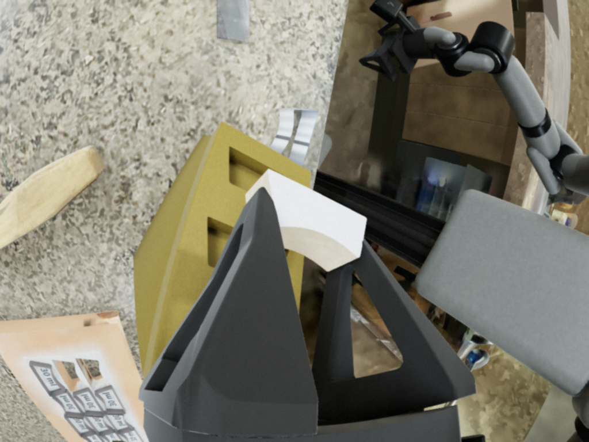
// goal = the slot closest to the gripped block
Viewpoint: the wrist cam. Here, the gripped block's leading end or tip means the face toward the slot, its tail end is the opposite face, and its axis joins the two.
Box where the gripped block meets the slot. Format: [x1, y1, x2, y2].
[120, 130, 340, 350]
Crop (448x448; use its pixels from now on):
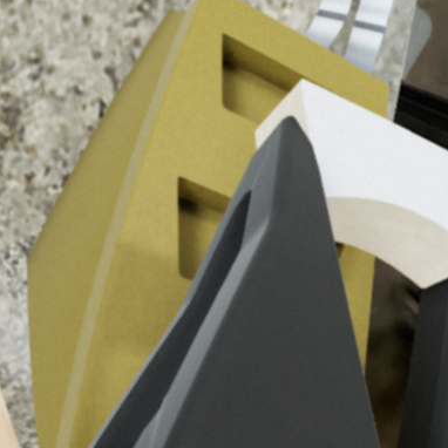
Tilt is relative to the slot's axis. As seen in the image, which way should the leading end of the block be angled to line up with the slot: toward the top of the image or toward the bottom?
top
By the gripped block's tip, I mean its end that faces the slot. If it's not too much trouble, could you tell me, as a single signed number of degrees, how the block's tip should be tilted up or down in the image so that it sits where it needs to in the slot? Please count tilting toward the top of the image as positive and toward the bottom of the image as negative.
+5.1°
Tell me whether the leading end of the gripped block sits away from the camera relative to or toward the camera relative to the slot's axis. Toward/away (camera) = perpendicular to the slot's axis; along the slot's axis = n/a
Toward
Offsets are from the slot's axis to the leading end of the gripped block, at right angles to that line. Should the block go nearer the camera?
No
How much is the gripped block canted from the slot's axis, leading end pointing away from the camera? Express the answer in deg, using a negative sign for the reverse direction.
+0.4
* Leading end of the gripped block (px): (355, 218)
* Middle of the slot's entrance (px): (258, 255)
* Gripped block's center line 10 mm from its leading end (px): (386, 197)
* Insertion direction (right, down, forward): [-0.61, 0.34, 0.71]
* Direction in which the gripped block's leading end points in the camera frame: [-0.56, 0.42, 0.71]
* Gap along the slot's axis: 43 mm
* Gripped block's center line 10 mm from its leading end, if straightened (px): (388, 201)
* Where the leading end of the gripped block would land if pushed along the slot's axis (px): (253, 268)
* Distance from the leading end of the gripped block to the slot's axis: 4 mm
